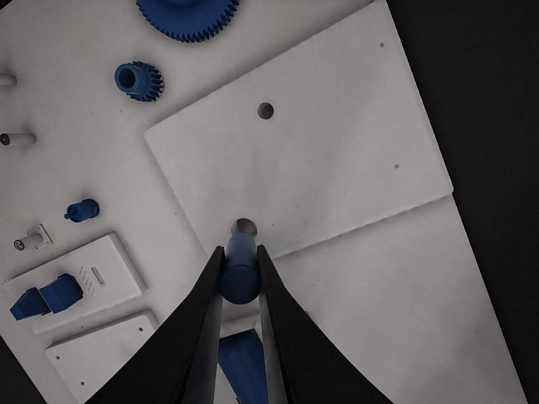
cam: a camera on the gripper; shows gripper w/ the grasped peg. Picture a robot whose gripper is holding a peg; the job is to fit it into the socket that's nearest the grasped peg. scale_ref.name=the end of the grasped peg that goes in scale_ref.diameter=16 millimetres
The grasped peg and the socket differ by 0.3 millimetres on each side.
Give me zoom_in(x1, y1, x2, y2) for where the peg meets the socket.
zoom_in(160, 190, 320, 350)
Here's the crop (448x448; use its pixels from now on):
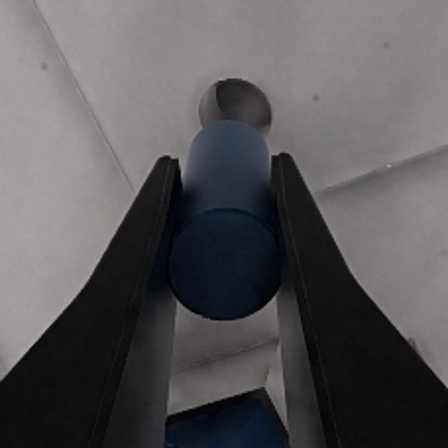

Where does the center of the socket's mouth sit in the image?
[235, 114]

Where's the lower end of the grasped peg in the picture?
[228, 159]

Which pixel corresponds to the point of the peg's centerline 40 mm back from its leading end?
[226, 239]

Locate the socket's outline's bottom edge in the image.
[235, 149]

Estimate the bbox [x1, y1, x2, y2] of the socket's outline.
[199, 79, 271, 149]

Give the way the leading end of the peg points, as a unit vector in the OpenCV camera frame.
[-0.09, -0.14, 0.99]

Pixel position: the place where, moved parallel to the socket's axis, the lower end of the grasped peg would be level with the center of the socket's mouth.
[257, 116]

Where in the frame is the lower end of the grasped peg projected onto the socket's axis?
[203, 157]

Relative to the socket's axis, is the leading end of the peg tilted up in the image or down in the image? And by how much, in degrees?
Down, 6 deg

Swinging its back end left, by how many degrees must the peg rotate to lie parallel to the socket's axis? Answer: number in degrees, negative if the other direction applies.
15

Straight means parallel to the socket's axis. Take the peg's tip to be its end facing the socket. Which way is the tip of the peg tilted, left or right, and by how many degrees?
Left, 15 degrees

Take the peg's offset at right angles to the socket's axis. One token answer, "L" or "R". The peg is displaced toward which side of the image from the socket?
R

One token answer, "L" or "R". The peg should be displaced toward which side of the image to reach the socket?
L
